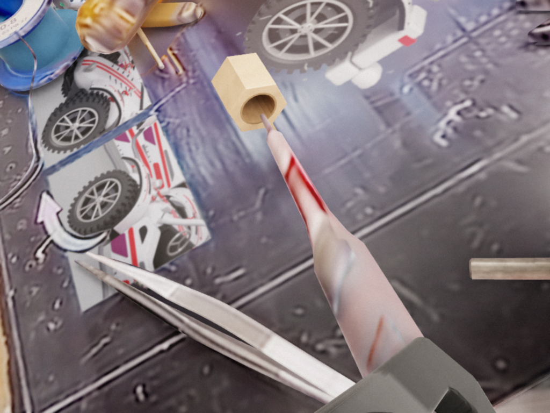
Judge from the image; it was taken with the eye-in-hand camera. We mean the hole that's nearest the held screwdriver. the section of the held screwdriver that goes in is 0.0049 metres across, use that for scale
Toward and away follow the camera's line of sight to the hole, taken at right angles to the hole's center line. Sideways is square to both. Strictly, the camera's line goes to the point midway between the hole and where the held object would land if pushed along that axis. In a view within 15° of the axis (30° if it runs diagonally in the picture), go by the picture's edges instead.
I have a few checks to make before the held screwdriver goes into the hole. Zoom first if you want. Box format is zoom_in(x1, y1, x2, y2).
zoom_in(210, 60, 330, 180)
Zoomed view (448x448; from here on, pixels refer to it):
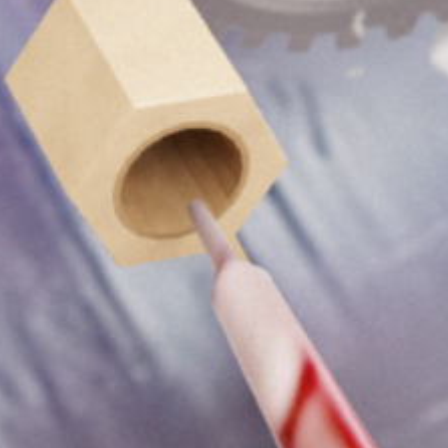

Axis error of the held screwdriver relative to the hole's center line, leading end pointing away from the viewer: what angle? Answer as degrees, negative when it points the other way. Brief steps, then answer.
If it were straight, the held screwdriver would be seen about 46° from end-on
It's seen about 41° from end-on
Its tail end leans 46 - 41 = 5° toward the viewer, so its leading end points away from the viewer
So: 5

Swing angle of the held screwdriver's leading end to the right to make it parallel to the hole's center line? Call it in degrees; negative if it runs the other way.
-1
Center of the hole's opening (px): (181, 181)
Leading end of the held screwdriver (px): (194, 205)
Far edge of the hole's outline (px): (205, 221)
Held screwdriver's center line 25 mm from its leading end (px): (303, 406)
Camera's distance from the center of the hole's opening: 18.8 cm
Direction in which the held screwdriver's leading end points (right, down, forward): [-0.33, -0.67, 0.66]
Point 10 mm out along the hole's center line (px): (228, 261)
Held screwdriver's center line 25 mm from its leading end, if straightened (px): (321, 419)
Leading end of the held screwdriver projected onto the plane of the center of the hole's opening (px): (180, 182)
